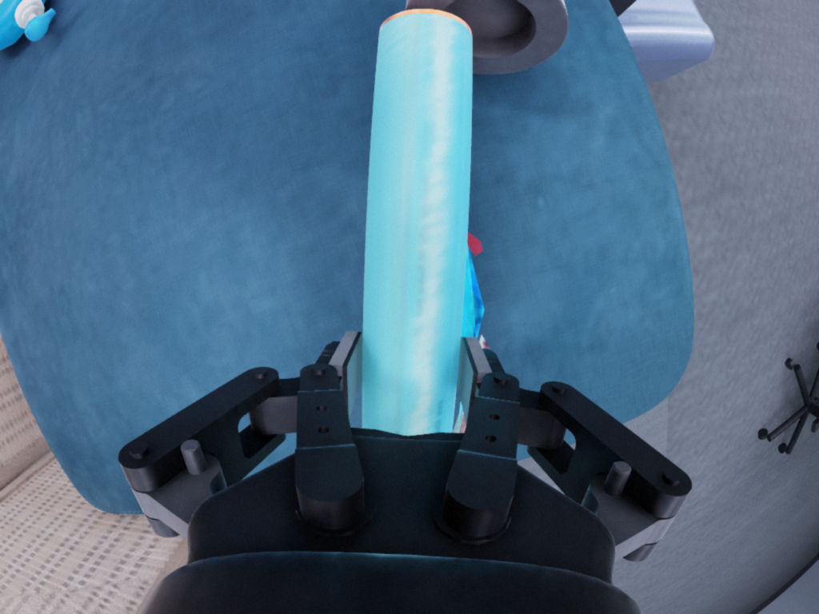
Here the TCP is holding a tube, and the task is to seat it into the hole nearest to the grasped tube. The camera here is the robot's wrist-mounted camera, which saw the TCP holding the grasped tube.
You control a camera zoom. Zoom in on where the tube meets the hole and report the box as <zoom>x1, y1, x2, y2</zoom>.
<zoom>260, 0, 750, 490</zoom>
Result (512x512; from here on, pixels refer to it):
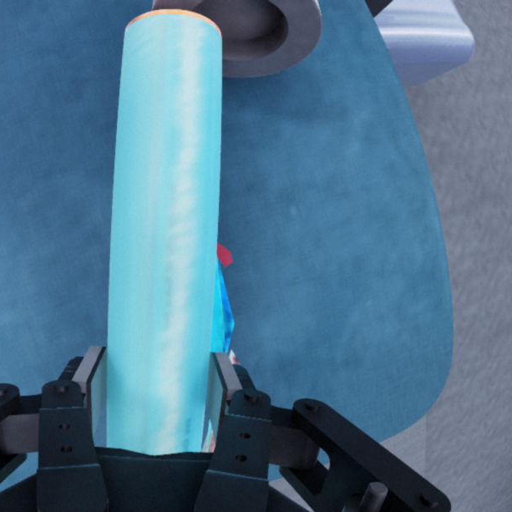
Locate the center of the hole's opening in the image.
(237, 29)
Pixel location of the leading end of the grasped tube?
(173, 34)
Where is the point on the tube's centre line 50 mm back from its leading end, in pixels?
(168, 136)
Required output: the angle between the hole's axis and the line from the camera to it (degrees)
44°
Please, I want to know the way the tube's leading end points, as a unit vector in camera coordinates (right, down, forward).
[0.05, -0.98, -0.17]
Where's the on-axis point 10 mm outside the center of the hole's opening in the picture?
(238, 44)
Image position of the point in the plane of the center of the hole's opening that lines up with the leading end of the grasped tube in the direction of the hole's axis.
(173, 25)
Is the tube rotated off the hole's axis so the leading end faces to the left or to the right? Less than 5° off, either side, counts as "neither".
neither
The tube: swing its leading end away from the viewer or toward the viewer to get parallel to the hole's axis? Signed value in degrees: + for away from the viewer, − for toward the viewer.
12
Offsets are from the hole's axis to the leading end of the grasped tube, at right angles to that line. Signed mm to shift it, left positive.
-28 mm
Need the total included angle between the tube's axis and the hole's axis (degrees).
12°
